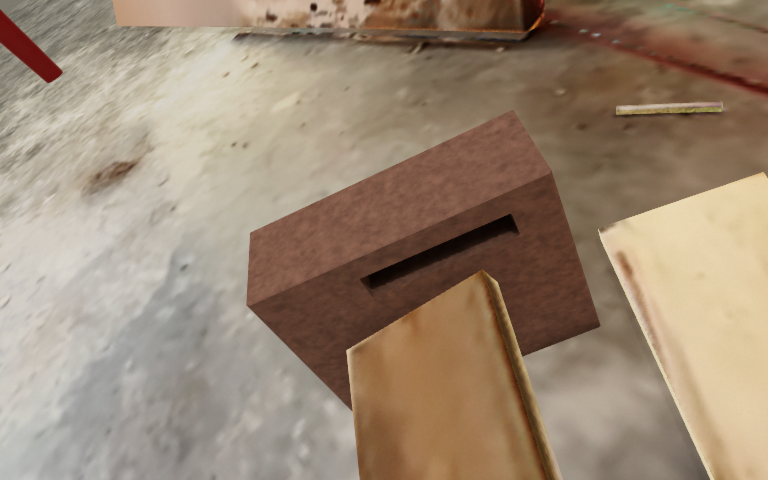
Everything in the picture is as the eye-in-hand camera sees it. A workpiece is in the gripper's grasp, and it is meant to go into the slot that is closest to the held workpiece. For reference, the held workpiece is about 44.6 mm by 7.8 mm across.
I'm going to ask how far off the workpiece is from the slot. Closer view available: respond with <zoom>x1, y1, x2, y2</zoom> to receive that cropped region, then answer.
<zoom>150, 60, 570, 480</zoom>
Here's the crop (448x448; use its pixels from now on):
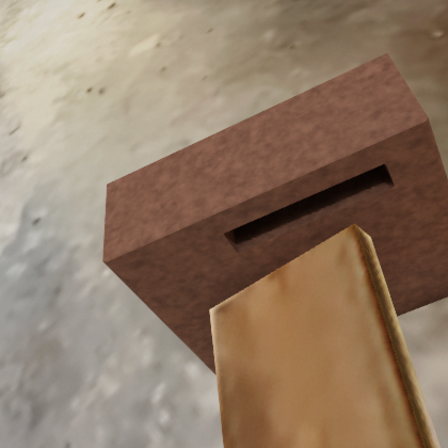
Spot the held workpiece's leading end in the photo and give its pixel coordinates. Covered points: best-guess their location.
(286, 273)
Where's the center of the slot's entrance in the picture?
(308, 210)
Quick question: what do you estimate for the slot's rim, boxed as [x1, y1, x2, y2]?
[223, 163, 394, 253]
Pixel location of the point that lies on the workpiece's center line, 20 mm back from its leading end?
(300, 344)
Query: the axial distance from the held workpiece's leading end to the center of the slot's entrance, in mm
17
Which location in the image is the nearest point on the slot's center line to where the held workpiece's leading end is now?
(323, 259)
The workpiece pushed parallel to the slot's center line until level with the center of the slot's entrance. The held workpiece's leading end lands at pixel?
(274, 223)
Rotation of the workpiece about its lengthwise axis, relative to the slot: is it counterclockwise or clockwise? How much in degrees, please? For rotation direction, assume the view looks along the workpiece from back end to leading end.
16 deg counterclockwise
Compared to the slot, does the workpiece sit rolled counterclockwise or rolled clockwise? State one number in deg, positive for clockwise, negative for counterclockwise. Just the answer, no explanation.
-16
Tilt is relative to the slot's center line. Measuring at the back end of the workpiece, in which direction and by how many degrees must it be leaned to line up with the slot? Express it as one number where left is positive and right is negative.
-2°
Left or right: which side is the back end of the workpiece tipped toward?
Left
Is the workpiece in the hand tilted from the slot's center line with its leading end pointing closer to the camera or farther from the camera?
closer
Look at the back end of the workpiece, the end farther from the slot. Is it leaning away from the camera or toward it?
Away
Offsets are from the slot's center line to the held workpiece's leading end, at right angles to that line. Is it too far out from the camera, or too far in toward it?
Too far out from the camera, 2 mm.
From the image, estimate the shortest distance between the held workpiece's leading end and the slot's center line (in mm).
10
